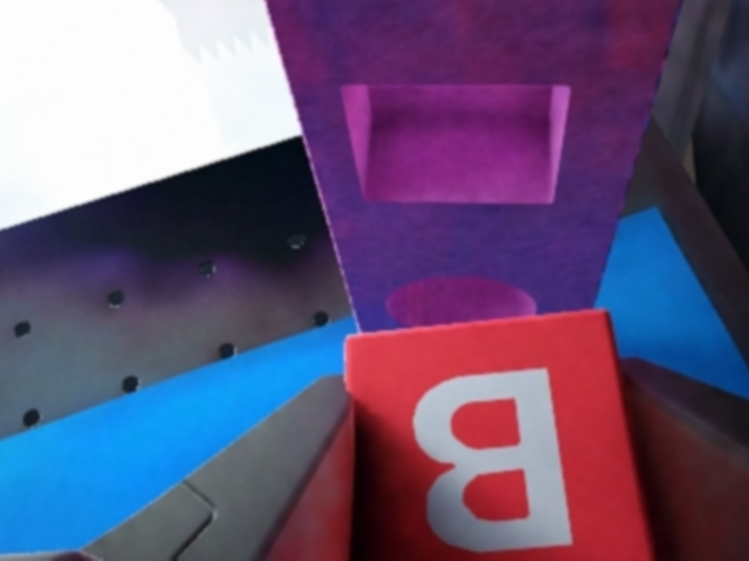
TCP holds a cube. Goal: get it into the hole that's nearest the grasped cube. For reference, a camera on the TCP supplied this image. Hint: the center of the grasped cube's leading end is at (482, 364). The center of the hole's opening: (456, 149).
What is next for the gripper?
Tilt the cube's rear end 6° left, pivoting on its leading end. Twist it 4° clockwise, as seen from its rear end. Shift the cube 4.1 mm left and 4.5 mm away from the camera. Then push it straight in.
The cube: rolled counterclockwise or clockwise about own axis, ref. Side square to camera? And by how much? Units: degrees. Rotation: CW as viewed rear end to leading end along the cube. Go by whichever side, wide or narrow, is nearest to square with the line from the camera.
Counterclockwise, 1°
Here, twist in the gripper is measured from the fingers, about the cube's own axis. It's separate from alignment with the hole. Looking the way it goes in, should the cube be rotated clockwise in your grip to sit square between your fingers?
Yes
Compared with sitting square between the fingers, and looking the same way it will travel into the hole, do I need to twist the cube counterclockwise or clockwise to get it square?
clockwise
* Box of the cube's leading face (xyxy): [342, 305, 610, 411]
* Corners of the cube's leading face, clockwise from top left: (342, 333), (610, 305), (594, 390), (382, 411)
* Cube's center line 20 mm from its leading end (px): (500, 532)
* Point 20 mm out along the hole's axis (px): (452, 269)
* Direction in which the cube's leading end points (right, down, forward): [-0.06, -0.85, 0.52]
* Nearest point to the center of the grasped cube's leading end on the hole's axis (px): (450, 375)
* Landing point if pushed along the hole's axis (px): (484, 133)
